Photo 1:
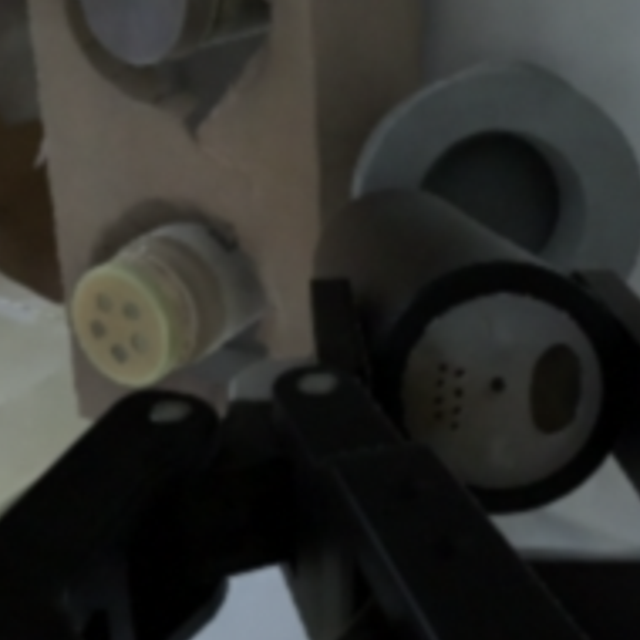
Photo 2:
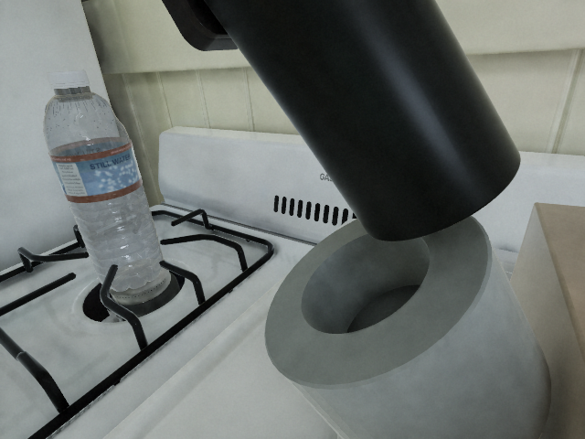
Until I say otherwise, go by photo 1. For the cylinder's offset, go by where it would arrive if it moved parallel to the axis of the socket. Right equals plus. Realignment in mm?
26.1 mm
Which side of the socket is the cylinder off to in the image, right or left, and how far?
Left, 26.1 mm
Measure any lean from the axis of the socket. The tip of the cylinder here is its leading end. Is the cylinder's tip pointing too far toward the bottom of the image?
No
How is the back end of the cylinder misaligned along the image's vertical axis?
Tilted down
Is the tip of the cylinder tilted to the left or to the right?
The tip is tilted to the left.
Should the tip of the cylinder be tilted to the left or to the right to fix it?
The tip should be tilted to the right.
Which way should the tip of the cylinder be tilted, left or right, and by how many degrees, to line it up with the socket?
Right, 4 degrees
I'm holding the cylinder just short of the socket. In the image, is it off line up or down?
down
